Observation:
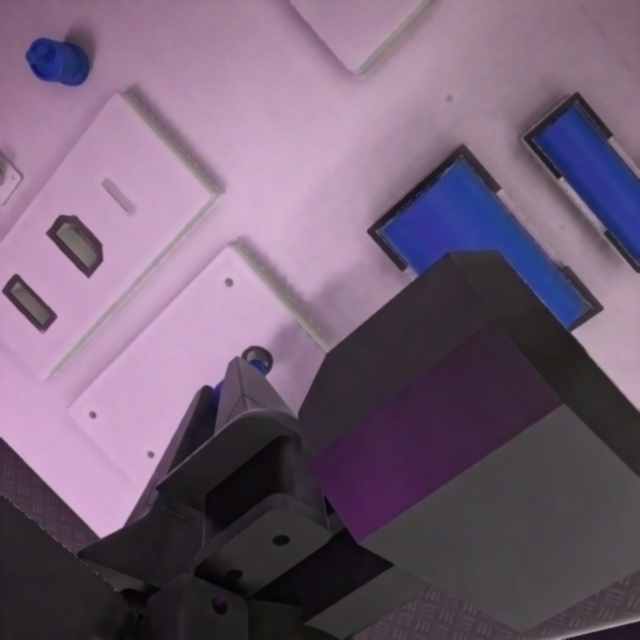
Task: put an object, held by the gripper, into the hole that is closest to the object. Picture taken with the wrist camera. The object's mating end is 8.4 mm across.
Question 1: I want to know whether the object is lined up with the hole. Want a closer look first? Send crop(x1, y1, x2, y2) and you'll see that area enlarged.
crop(220, 310, 320, 410)
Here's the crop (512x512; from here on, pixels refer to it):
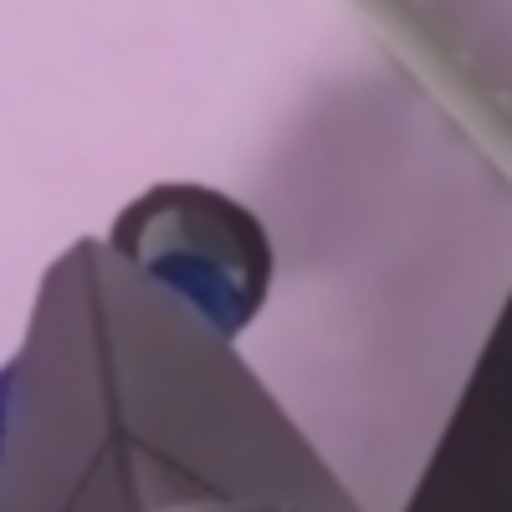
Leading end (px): [188, 304]
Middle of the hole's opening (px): [189, 262]
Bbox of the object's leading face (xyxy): [133, 249, 243, 358]
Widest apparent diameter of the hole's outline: 118 px
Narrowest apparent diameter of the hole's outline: 103 px
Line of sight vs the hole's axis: 29 deg
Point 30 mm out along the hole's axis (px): [37, 430]
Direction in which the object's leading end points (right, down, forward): [0.21, -0.27, 0.94]
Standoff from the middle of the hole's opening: 0.0085 m
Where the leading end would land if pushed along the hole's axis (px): [225, 261]
